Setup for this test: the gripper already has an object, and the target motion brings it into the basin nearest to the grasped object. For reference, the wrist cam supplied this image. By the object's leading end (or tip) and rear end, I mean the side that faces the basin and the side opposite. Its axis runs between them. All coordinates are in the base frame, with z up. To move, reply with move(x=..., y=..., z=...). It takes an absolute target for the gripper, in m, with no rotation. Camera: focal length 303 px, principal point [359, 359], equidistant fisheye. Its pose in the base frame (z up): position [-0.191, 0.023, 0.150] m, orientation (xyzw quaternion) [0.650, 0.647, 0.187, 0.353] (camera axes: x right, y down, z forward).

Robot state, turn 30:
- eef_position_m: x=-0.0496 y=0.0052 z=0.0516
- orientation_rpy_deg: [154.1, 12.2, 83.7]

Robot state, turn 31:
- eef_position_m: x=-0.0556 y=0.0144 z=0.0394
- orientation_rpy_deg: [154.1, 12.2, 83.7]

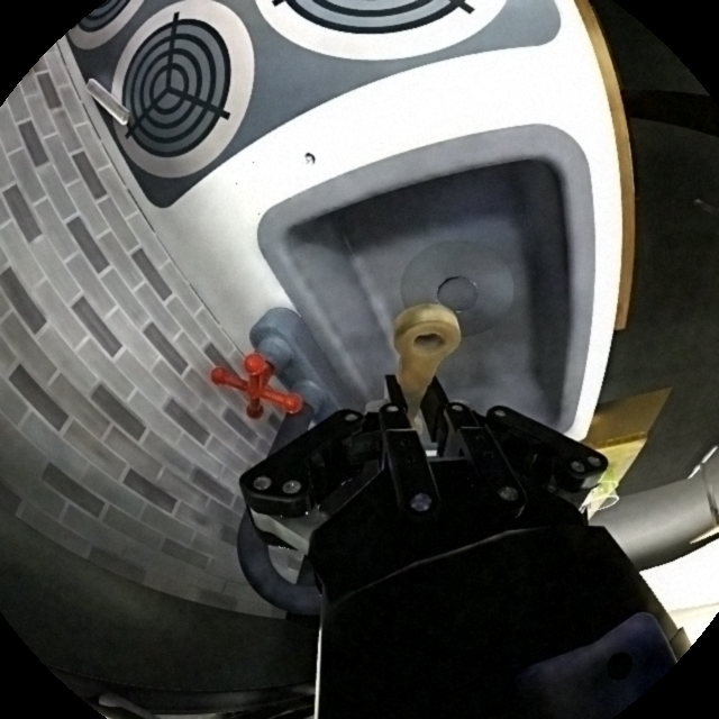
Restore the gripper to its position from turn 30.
move(x=-0.0496, y=0.0052, z=0.0516)
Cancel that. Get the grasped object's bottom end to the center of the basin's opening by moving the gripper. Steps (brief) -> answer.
Now at x=-0.0556 y=0.0144 z=0.0394
Move by x=-0.0113 y=0.0292 z=-0.0302
x: -0.0556 - 0.0113 = -0.0669
y: 0.0144 + 0.0292 = 0.0436
z: 0.0394 - 0.0302 = 0.0092
Answer: move(x=-0.0669, y=0.0436, z=0.0092)
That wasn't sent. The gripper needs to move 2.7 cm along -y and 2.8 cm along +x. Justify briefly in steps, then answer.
Now at x=-0.0556 y=0.0144 z=0.0394
Move by x=0.0280 y=-0.0270 z=0.0000
x: -0.0556 + 0.0280 = -0.0276
y: 0.0144 - 0.0270 = -0.0126
z: 0.0394 + 0.0000 = 0.0394
Answer: move(x=-0.0276, y=-0.0126, z=0.0394)
